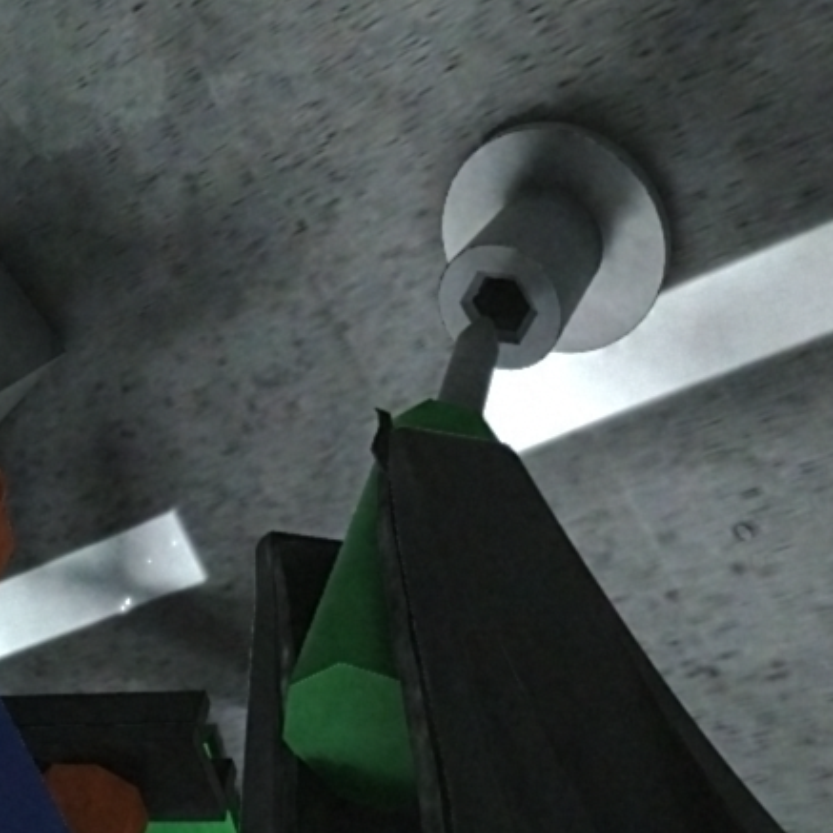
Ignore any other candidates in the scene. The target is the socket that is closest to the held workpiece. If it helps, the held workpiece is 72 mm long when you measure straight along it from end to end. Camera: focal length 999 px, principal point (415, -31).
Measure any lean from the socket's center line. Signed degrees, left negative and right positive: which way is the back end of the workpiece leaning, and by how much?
+9°
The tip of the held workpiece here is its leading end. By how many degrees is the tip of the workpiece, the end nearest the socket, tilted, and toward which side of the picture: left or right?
9° to the left
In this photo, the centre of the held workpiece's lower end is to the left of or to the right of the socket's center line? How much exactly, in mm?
Left, 1 mm
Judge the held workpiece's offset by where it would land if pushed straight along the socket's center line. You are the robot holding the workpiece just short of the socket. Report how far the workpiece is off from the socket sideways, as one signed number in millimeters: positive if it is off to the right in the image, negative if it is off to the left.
-1 mm
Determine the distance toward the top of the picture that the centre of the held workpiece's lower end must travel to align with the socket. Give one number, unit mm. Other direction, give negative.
0
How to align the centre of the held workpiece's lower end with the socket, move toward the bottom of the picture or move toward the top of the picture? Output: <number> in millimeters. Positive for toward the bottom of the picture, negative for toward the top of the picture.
0
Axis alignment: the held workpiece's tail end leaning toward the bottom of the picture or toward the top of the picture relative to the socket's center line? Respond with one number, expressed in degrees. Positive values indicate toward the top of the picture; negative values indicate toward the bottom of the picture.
-7
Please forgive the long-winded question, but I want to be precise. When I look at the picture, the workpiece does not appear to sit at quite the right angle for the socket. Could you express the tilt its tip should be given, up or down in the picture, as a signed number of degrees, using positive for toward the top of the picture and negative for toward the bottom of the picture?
-7°
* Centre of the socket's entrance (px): (498, 307)
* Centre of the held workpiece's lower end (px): (484, 323)
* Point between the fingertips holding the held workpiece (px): (374, 469)
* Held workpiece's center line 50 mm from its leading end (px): (416, 559)
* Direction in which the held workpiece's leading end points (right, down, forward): [0.22, -0.21, 0.95]
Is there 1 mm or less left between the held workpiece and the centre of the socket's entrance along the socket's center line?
No
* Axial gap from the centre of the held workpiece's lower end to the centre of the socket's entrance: 6 mm
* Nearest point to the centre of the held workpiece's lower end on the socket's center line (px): (487, 321)
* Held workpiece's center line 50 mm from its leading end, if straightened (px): (351, 496)
